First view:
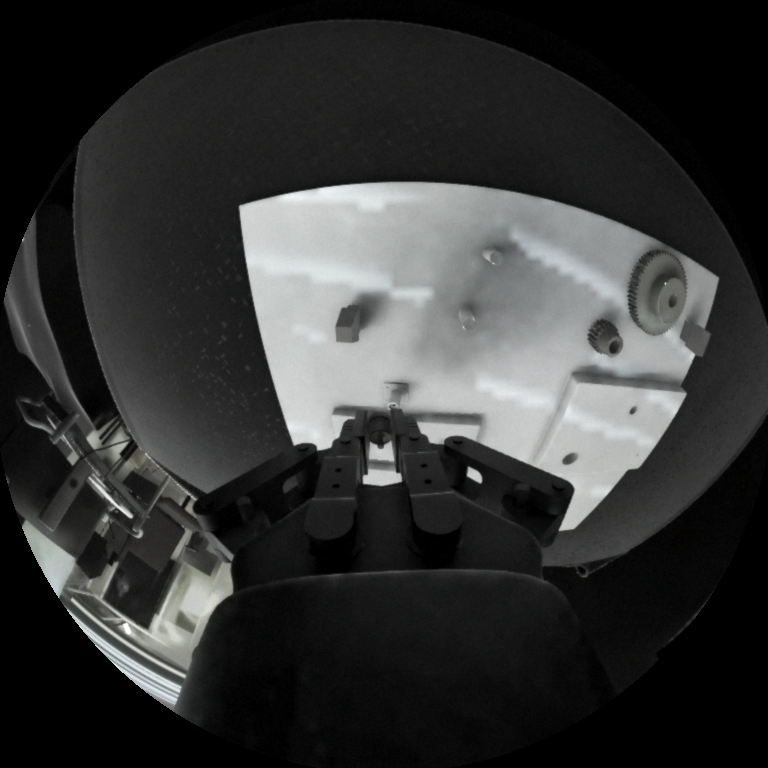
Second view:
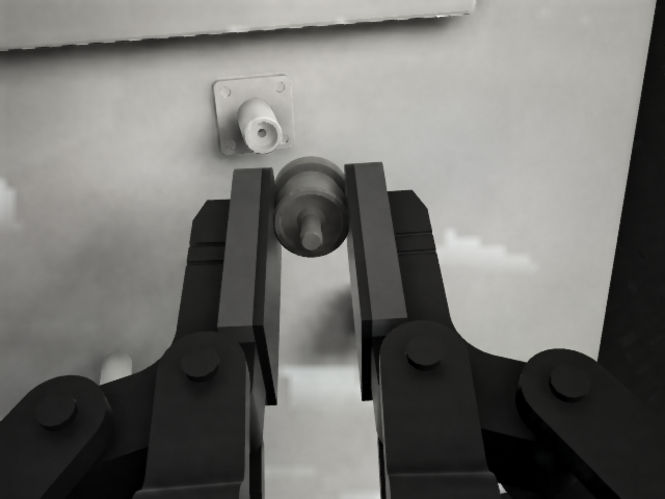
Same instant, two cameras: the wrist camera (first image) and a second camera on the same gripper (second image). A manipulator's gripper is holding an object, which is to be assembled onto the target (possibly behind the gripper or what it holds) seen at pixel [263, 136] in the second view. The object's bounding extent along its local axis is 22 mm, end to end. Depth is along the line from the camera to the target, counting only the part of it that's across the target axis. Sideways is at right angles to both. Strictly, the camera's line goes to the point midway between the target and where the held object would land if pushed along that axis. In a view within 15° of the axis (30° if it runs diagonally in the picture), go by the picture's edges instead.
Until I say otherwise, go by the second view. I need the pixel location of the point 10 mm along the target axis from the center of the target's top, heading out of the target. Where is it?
(269, 151)
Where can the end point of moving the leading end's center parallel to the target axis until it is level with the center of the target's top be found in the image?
(294, 157)
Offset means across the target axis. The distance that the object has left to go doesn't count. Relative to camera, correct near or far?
Near
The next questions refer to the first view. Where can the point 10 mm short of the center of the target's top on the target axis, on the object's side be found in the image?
(391, 416)
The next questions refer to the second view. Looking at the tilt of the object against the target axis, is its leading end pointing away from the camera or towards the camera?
away
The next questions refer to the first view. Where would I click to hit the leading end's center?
(379, 420)
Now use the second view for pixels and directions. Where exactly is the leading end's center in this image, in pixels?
(311, 191)
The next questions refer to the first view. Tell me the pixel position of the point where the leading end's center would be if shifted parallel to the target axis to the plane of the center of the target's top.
(384, 400)
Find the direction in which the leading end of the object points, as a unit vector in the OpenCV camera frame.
[-0.04, -0.58, 0.81]
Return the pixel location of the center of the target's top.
(393, 407)
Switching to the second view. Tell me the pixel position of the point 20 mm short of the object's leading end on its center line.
(311, 236)
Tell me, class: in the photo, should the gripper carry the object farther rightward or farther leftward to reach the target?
It should carry it farther leftward.
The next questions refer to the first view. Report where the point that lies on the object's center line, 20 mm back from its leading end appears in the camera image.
(380, 444)
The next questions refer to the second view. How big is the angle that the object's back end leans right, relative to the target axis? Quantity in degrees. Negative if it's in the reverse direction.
-10
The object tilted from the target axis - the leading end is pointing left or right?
right
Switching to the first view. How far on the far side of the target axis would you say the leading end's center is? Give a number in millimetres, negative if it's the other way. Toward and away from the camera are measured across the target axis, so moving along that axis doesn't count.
-4.3
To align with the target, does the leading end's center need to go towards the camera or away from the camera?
away
